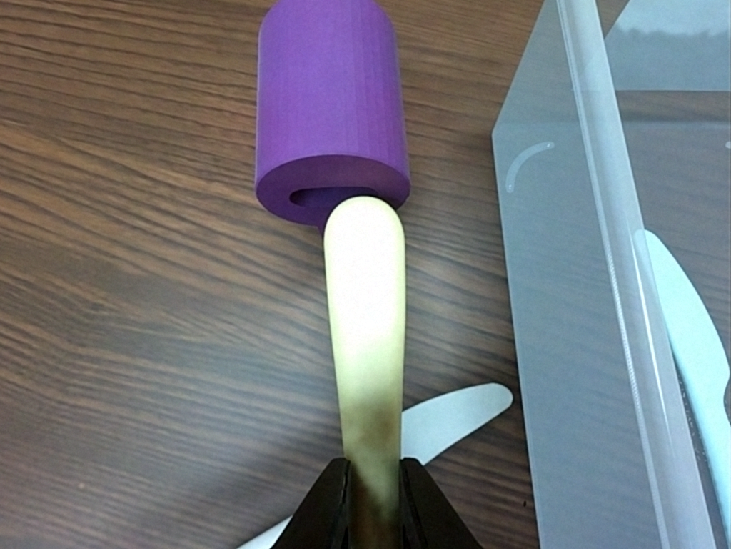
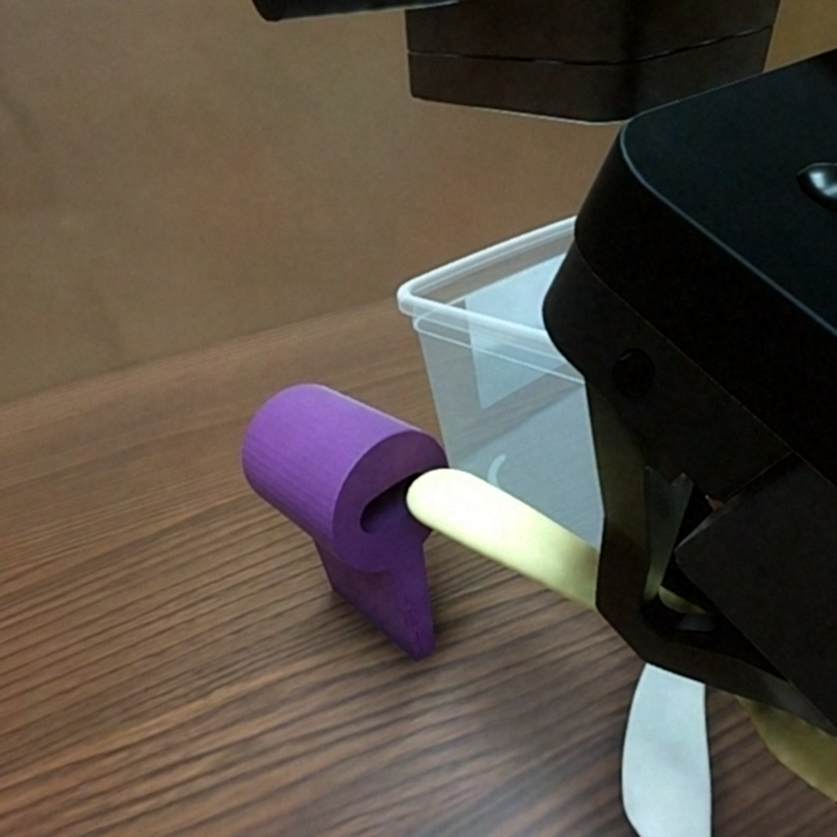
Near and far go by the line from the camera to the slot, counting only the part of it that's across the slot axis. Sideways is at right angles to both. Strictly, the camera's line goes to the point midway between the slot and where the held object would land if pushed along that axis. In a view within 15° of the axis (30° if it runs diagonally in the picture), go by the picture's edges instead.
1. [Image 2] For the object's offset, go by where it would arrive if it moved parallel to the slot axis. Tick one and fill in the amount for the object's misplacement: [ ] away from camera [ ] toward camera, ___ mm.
Away from camera, 2.3 mm

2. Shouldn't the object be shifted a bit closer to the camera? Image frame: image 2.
Yes

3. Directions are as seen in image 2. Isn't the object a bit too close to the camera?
No

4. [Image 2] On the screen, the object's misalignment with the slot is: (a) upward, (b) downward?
(a) upward

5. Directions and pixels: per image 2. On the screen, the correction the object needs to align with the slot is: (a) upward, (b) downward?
(b) downward

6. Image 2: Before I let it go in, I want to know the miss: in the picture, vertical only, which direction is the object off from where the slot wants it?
Up
